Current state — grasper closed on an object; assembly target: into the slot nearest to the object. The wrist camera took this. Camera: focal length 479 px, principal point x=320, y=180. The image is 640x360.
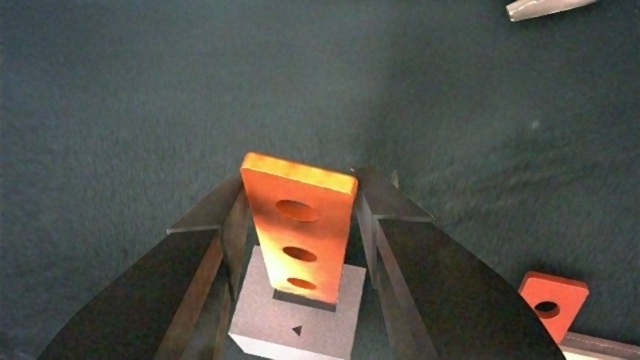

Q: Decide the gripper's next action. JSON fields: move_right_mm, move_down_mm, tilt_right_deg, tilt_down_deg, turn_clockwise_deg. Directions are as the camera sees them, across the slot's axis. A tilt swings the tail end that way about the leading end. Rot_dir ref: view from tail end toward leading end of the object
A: {"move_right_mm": -0.4, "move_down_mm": -0.3, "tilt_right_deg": -1, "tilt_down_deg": 0, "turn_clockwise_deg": -2}
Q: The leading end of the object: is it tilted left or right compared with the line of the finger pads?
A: left
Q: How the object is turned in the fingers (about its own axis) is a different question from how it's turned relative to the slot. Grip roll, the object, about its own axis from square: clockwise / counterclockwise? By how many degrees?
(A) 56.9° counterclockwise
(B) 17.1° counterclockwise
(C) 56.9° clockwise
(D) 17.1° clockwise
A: D
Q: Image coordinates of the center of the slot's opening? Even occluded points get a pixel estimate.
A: x=305, y=299
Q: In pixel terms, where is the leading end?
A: x=304, y=290
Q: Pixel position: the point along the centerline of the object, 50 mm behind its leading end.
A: x=303, y=252
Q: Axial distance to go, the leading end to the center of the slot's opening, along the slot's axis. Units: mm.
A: Hard to tell from nearly end-on: about 9 to 34 mm. A side view would help.
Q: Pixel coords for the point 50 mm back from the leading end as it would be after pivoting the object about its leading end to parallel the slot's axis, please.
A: x=301, y=252
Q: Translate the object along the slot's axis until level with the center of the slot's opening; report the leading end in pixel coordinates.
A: x=305, y=299
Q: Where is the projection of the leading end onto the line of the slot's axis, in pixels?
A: x=304, y=289
